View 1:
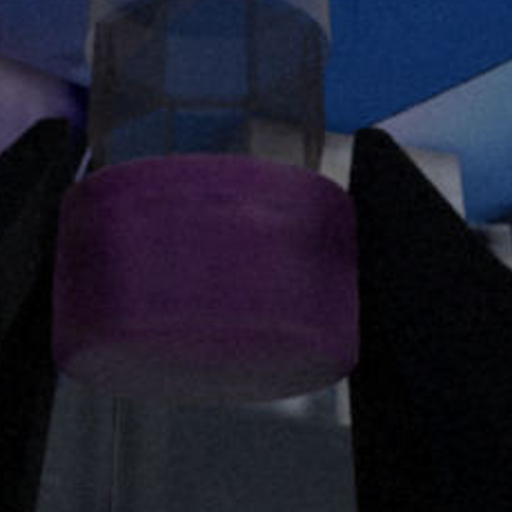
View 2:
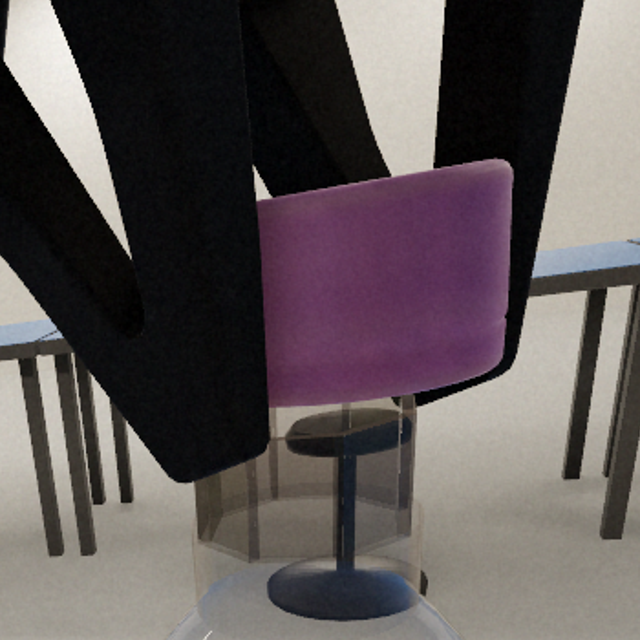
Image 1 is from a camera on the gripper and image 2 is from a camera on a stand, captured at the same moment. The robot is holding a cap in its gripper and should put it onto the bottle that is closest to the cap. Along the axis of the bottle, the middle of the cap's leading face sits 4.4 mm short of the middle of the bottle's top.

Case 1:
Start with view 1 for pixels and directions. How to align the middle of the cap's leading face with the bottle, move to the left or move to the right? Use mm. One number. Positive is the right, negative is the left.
-0.2
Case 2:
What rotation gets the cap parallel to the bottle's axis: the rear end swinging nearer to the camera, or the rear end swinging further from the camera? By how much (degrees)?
0°
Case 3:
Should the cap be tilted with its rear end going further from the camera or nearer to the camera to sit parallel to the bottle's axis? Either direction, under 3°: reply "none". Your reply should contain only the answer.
none
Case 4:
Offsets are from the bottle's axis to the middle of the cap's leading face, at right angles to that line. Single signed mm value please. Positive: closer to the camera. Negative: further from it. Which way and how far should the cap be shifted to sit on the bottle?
5.2
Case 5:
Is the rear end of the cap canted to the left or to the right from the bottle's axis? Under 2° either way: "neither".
neither
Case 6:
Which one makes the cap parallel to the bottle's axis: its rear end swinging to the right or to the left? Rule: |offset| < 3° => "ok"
ok
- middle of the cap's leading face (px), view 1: (207,216)
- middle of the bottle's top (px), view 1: (206,156)
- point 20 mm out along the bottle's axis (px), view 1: (203,346)
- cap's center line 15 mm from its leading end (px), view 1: (205,355)
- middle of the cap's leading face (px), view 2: (336,374)
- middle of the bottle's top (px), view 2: (302,413)
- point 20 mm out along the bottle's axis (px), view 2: (300,208)
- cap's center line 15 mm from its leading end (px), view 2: (338,210)
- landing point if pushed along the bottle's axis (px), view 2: (336,417)
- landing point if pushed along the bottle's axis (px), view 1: (207,178)
